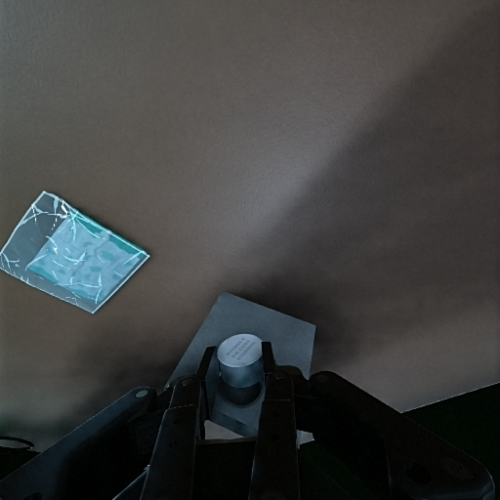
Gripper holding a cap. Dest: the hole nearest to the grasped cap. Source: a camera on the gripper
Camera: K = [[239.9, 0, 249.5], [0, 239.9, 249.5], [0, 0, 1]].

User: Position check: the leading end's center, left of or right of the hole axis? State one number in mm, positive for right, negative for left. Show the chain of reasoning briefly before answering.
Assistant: Leading end at (243, 368), hole at (240, 380)
Gap along the axis ≈ 17.6 mm
Pushed straight in, it lands at (240, 380)
Its miss has a component of 0.2 px left
Scale that way ≈ 1.45 px/mm
Offset = 0.2 / 1.45 = 0.1 mm
So: -0.1

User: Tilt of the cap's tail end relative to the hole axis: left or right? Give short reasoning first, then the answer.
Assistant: Leading end at (243, 368)
10 mm back along its center line: (241, 355)
If it were straight, that would be at (246, 360)
The difference has a component of 5.5 px left
At about 1.6 px/mm, that's 5.5 / 1.6 = 3.4 mm
Its tail end leans asin(3.4 / 10) = 20° that way, so its leading end points right
So: Left

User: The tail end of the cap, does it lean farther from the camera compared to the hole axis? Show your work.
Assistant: Leading end at (243, 368)
10 mm back along its center line: (241, 355)
If it were straight, that would be at (246, 360)
The difference has a component of 4.2 px farther from the camera
At about 1.52 px/mm, that's 4.2 / 1.52 = 2.8 mm
Its tail end leans asin(2.8 / 10) = 16° that way, so its leading end points closer to the camera
So: Yes

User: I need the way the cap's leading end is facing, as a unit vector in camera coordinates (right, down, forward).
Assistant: [0.12, 0.95, 0.29]

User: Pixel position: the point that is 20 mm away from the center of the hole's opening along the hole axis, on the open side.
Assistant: (244, 366)

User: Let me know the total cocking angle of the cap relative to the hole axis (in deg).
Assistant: 26°
